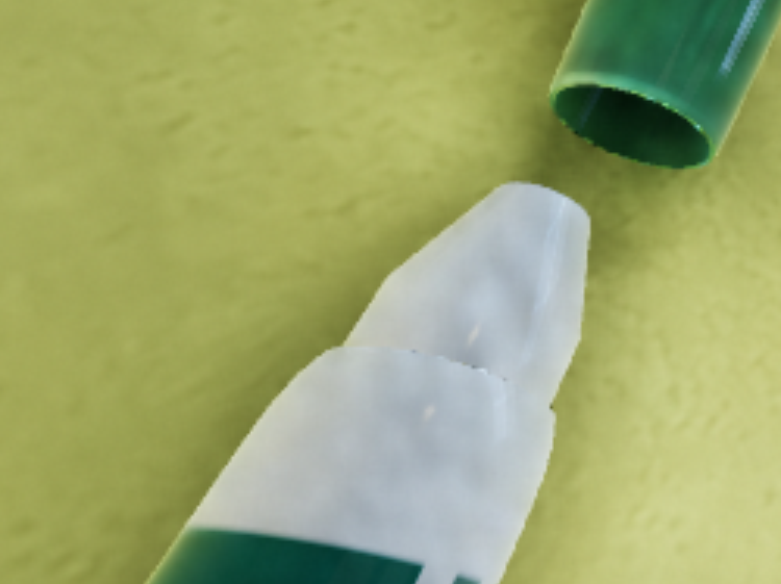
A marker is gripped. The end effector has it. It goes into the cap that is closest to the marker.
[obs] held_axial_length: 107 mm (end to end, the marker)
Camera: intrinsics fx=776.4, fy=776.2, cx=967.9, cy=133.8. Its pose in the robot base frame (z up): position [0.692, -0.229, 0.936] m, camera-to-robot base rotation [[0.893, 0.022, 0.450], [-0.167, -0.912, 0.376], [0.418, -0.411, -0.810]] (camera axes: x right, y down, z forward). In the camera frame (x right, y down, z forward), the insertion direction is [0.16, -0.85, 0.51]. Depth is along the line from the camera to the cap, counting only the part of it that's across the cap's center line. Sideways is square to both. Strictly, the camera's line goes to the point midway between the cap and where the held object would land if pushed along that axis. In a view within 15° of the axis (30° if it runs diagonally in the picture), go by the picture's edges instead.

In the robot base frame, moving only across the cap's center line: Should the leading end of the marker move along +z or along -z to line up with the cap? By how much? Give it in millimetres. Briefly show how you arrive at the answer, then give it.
Move right ≈ 4.1 mm, along [0.93, -0.35, -0.13]
Move farther from the camera ≈ -0.6 mm, along [-0.12, 0.05, -0.99]
z: 4.1 × -0.13 + -0.6 × -0.99 = 0.1 mm
Final answer: +z, 0.1 mm

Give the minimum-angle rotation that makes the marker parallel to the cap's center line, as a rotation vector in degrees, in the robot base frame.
[9, -3, 1]

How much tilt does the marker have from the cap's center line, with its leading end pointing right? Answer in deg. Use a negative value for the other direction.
+2

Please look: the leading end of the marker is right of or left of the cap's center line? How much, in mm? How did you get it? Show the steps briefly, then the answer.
Leading end at (542, 209), cap at (634, 129)
Gap along the axis ≈ 10.0 mm
Pushed straight in, it lands at (589, 114)
Its miss has a component of 46.7 px left
Scale that way ≈ 11.48 px/mm
Offset = 46.7 / 11.48 = 4.1 mm
Final answer: Left, 4.1 mm

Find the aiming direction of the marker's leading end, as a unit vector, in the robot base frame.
[0.36, 0.92, -0.16]

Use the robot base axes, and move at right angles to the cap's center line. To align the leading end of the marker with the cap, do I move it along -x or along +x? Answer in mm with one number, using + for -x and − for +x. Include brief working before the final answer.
Move right ≈ 4.1 mm, along [0.93, -0.35, -0.13]
Move farther from the camera ≈ -0.6 mm, along [-0.12, 0.05, -0.99]
x: 4.1 × 0.93 + -0.6 × -0.12 = 3.9 mm
Final answer: -3.9

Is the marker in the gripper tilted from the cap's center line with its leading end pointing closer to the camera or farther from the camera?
Farther

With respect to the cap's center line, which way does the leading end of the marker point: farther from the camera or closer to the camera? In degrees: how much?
Farther, 9 deg
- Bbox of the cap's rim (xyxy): [553, 85, 711, 167]
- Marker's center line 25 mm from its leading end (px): (374, 518)
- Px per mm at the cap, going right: 11.3
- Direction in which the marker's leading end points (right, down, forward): [0.10, -0.76, 0.64]
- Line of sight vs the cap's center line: 66 deg
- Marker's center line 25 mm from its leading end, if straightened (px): (388, 524)
